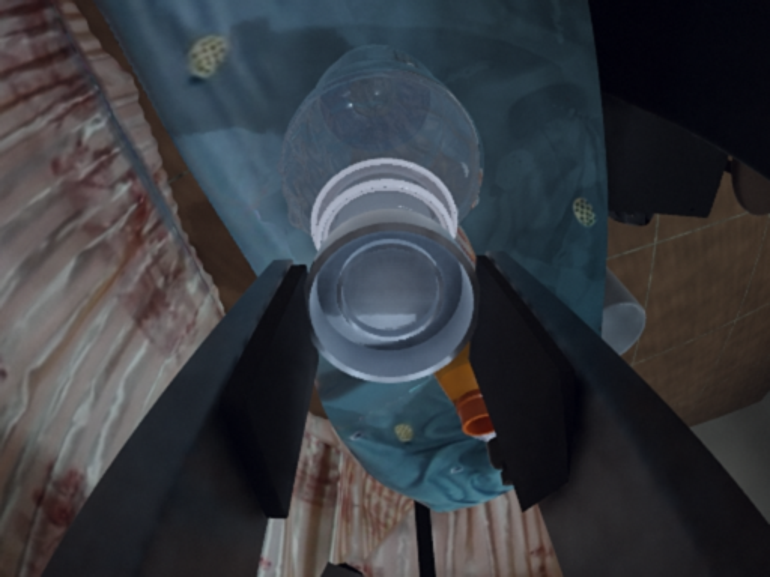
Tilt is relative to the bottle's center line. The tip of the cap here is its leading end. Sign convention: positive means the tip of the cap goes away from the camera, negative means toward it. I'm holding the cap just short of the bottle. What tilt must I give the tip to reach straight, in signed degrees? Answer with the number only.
-14.3
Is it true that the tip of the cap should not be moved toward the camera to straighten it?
No
